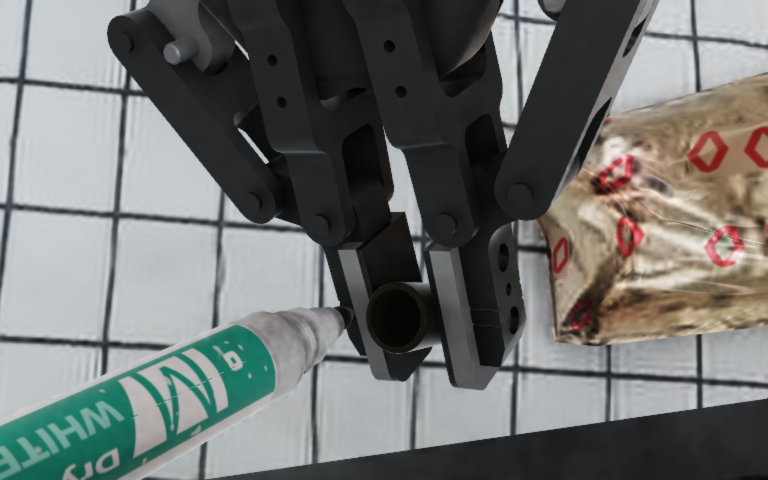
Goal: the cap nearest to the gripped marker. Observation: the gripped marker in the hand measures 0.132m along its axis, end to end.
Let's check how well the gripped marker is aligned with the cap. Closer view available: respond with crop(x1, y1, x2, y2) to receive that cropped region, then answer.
crop(240, 130, 480, 370)
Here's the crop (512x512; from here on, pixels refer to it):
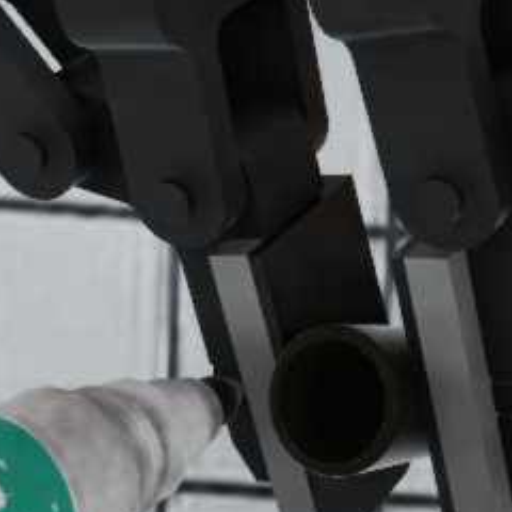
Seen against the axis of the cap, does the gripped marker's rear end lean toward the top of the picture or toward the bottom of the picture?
Down
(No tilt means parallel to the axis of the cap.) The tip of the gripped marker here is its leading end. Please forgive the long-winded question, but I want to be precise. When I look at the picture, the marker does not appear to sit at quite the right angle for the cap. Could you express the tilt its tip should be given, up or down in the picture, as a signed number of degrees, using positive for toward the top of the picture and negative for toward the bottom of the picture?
-12°
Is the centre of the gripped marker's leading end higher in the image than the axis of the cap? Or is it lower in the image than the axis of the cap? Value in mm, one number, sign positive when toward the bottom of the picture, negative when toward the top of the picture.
-2
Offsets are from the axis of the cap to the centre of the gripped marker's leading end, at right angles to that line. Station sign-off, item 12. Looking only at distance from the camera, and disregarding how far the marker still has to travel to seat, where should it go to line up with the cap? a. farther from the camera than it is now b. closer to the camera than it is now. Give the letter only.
a
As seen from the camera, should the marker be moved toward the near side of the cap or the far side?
far
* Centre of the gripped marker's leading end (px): [237, 389]
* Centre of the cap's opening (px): [330, 401]
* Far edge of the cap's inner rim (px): [278, 406]
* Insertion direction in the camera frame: [0.52, 0.02, 0.86]
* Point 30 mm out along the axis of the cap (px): [165, 418]
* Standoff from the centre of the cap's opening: 19 mm
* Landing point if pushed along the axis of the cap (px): [339, 380]
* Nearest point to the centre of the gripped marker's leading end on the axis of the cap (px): [229, 411]
